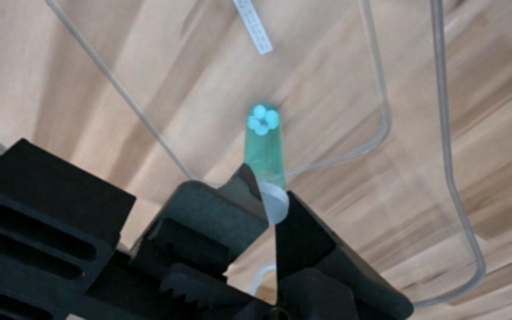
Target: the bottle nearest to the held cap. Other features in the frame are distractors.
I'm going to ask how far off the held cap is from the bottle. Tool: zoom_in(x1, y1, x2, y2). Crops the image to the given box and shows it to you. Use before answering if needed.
zoom_in(220, 120, 320, 220)
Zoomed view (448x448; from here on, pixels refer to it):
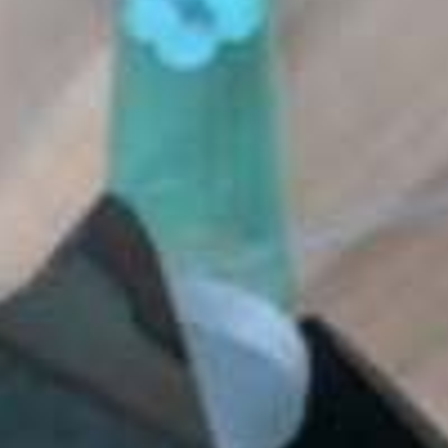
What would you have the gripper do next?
Swing the held cap's rear end 8° right, pivoting on its leading end. Shift the held cap 0.6 mm right and 2.5 mm toward the camera. Then slide it straight on.
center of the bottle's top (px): (196, 296)
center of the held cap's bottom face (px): (191, 354)
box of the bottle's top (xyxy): [97, 225, 296, 360]
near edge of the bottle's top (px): (196, 224)
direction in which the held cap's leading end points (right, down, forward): [0.15, -0.68, 0.72]
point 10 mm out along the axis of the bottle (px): (196, 364)
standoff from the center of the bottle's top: 6.6 mm
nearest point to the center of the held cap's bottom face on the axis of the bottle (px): (196, 340)
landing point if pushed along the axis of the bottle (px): (191, 310)
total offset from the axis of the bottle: 2.5 mm
